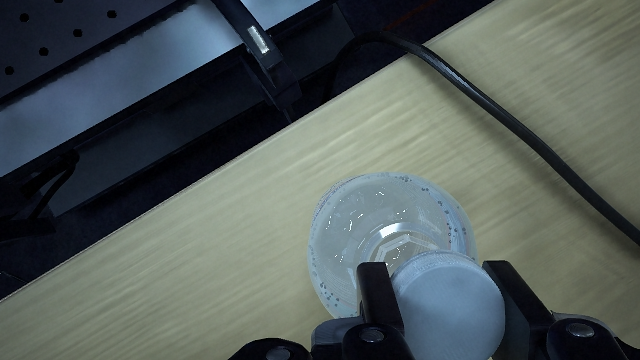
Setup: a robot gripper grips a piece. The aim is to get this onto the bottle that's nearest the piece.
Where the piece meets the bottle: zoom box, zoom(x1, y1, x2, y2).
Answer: zoom(290, 140, 510, 360)
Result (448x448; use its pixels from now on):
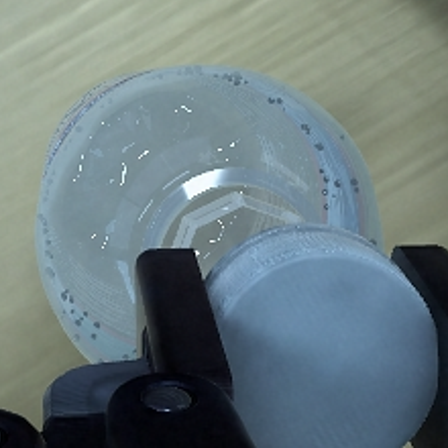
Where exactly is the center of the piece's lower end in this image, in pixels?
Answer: (303, 337)
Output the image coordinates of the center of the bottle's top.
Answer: (247, 274)
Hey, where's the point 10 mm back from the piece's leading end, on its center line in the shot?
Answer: (320, 360)
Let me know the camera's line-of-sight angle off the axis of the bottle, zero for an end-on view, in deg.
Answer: 12 degrees
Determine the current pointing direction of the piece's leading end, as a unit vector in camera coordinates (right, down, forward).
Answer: [-0.01, -0.07, 1.00]
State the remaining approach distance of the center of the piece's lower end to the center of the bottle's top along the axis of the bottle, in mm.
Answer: Hard to tell from nearly end-on: roughly 31 to 51 mm. A look from the side would settle it.
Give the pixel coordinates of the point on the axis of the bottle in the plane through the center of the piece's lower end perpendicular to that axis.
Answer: (290, 316)
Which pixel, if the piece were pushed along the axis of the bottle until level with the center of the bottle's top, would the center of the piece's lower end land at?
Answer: (257, 291)
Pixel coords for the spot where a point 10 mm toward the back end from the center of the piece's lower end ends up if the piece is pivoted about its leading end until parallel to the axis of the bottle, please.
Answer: (320, 354)
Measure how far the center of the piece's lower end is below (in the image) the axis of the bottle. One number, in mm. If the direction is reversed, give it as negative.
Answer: +2.5
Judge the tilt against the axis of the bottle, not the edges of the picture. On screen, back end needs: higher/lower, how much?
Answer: Higher, 4°
